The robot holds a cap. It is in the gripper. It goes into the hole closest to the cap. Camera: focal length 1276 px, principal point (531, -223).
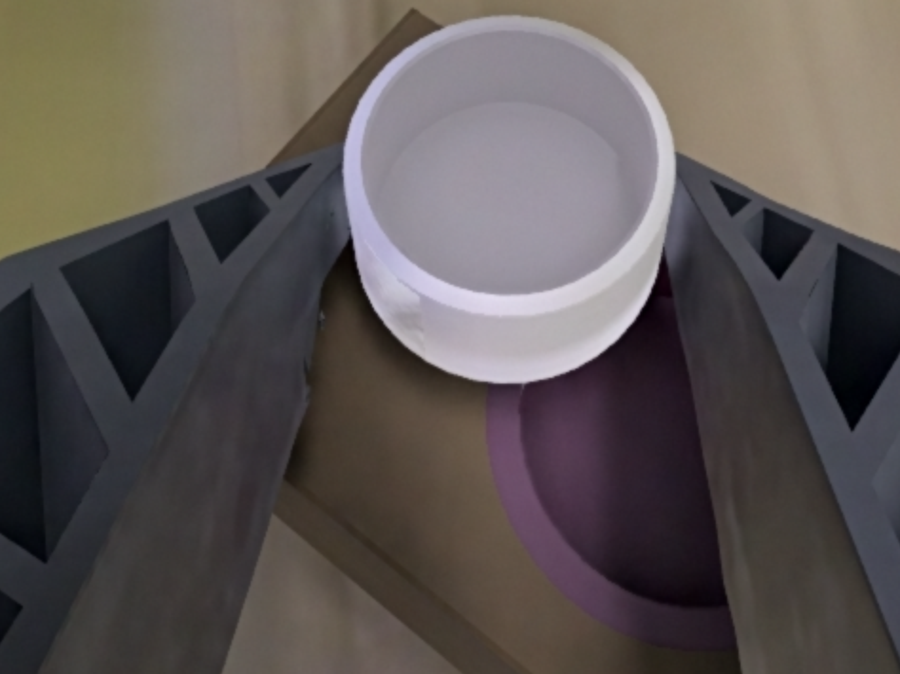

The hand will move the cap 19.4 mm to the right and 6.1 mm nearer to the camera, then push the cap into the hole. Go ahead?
No. Swing the cap's back end 3° to the right, pivoting on its leading end. Then make that move, and guide it straight in.
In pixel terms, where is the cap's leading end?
(508, 230)
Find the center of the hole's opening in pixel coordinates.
(681, 418)
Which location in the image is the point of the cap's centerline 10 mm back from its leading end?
(509, 174)
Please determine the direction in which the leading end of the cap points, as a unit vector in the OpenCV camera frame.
[-0.02, 0.72, 0.70]
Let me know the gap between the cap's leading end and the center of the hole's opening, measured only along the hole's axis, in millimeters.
12.1
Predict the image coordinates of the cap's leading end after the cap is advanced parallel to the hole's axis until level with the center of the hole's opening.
(500, 287)
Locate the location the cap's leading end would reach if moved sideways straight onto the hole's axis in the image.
(704, 367)
